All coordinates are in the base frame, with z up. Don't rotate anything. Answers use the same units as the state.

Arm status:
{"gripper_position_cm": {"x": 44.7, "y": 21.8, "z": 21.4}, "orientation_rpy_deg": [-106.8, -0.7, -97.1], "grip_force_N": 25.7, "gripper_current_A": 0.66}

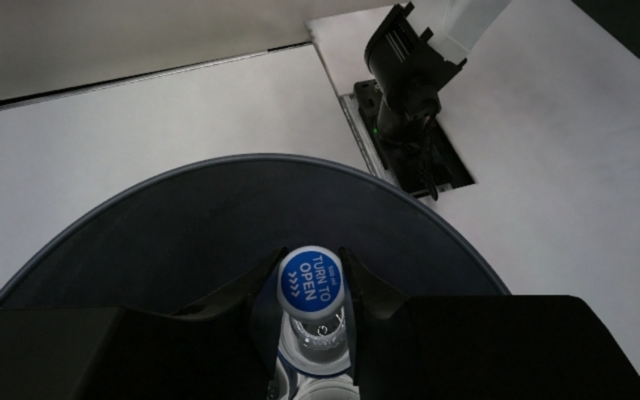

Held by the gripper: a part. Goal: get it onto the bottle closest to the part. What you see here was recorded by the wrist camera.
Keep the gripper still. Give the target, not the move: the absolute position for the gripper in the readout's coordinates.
{"x": 44.7, "y": 21.8, "z": 21.4}
